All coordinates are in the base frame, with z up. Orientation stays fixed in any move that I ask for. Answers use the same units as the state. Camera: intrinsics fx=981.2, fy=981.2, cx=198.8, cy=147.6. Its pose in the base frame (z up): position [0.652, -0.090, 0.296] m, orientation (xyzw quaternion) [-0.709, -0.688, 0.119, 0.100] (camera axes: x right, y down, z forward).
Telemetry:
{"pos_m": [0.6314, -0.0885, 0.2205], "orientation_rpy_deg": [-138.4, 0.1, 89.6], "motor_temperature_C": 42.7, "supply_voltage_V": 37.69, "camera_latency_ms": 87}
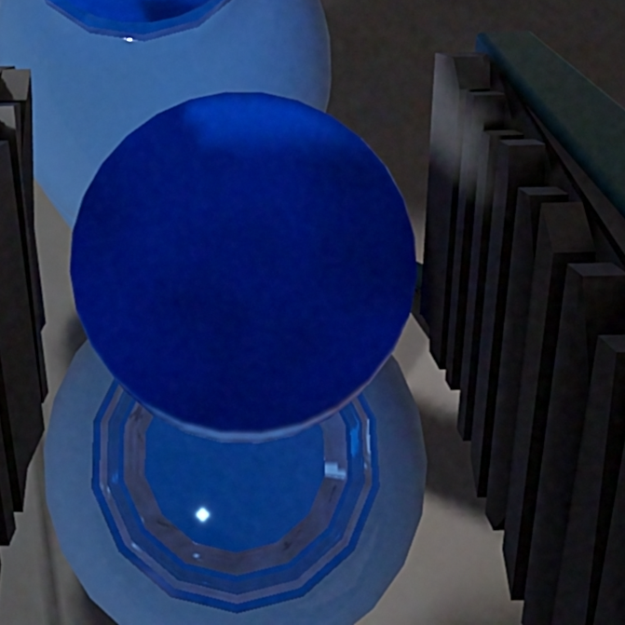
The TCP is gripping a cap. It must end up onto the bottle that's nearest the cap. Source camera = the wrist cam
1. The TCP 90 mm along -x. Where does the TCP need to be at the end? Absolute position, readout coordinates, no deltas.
[0.5414, -0.0885, 0.2205]
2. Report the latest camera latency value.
87 ms
